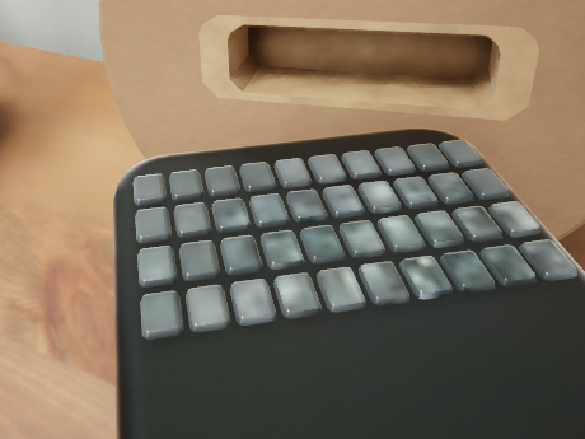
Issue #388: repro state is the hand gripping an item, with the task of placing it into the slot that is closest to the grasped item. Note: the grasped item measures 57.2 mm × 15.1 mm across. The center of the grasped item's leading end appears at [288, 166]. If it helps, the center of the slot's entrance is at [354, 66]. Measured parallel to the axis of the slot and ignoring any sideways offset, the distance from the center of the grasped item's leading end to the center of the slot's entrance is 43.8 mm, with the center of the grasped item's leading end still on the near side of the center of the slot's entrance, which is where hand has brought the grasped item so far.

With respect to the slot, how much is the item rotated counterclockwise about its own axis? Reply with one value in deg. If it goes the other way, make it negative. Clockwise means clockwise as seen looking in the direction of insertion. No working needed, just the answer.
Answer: -2

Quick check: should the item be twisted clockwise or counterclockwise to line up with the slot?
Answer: counterclockwise

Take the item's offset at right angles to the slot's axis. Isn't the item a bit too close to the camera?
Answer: No

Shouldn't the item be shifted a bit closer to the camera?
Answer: Yes

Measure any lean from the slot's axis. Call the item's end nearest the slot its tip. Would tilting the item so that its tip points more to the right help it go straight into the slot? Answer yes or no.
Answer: yes

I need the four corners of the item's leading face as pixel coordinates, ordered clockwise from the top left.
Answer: [136, 152], [434, 120], [422, 178], [143, 212]

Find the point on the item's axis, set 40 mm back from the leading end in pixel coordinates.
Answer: [374, 374]

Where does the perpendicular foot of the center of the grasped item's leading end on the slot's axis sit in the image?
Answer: [322, 164]

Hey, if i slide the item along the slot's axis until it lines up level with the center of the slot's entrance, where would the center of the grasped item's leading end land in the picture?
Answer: [329, 69]
